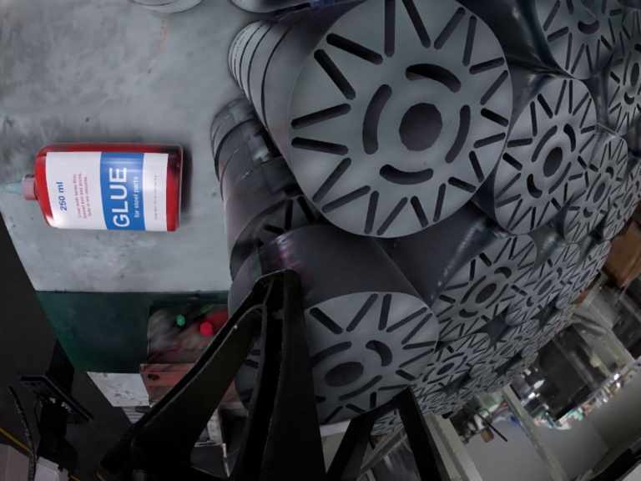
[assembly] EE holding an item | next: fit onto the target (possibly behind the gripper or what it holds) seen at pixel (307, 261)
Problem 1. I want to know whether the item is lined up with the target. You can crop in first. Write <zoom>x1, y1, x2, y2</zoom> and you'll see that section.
<zoom>170, 110, 460, 400</zoom>
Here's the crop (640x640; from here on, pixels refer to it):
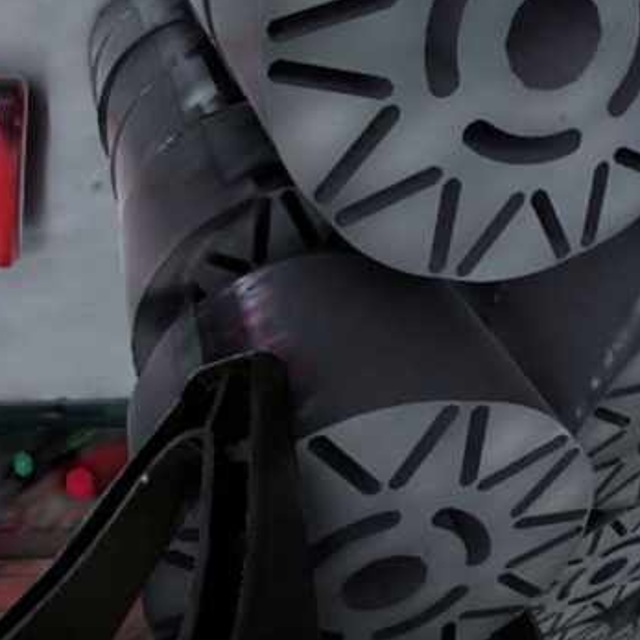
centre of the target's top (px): (303, 335)
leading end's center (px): (319, 421)
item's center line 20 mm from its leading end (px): (347, 493)
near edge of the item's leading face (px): (255, 269)
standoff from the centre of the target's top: 22.2 mm
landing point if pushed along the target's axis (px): (290, 348)
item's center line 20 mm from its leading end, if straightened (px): (350, 500)
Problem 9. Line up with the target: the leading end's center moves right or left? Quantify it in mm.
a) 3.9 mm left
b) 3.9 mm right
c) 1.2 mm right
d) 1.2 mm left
b
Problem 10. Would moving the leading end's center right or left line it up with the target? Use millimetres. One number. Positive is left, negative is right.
-3.9
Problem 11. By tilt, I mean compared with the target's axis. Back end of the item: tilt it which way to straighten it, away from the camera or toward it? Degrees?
Away from the camera, 7°
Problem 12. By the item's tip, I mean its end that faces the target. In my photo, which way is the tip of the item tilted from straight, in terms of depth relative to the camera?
Away from the camera
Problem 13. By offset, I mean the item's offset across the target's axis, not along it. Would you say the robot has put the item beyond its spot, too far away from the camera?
Yes
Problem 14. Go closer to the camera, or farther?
Closer.
